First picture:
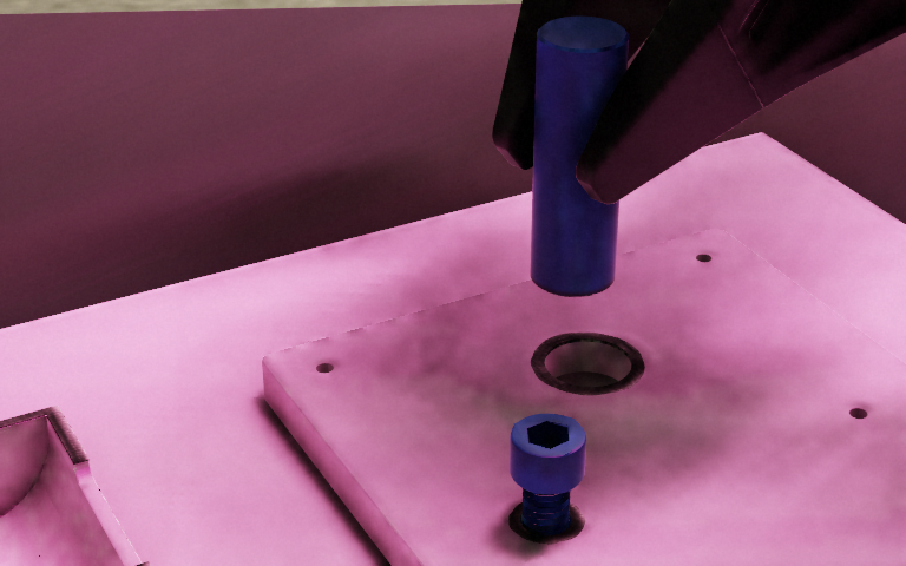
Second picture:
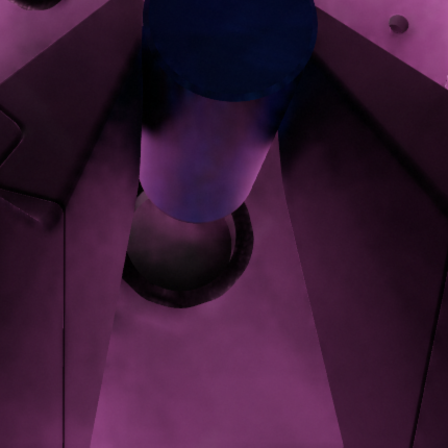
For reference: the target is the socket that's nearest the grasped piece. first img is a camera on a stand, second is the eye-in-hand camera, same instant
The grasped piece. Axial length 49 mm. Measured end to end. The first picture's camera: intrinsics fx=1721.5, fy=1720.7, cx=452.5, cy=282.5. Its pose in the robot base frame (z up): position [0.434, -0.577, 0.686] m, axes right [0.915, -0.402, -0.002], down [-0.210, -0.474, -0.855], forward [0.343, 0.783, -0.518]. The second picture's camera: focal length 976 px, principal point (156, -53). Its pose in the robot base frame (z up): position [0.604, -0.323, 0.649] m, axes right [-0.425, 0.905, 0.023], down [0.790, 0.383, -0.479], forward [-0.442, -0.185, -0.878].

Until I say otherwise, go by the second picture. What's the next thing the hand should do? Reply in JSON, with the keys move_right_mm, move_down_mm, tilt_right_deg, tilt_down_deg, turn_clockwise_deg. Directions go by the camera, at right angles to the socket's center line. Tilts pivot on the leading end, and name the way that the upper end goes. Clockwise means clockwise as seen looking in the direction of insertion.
{"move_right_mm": -1.3, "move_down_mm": 4.5, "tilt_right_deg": 0, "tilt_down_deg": -1, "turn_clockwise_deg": 0}

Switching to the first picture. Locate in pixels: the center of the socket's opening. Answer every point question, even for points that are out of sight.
(588, 362)

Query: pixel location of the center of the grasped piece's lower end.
(572, 276)

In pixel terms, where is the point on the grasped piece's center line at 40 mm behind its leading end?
(580, 82)

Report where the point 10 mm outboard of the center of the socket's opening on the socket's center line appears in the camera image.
(590, 319)

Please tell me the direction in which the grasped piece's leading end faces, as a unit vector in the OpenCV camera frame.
[0.00, 0.86, 0.51]

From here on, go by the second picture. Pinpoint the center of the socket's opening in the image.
(180, 232)

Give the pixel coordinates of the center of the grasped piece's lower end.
(196, 164)

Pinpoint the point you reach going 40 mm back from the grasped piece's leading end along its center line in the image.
(221, 54)

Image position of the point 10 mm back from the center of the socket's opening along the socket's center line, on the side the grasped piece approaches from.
(183, 217)

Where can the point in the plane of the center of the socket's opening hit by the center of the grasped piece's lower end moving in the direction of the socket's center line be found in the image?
(188, 203)

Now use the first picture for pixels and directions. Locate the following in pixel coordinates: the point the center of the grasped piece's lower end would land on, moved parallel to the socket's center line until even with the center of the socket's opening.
(568, 369)
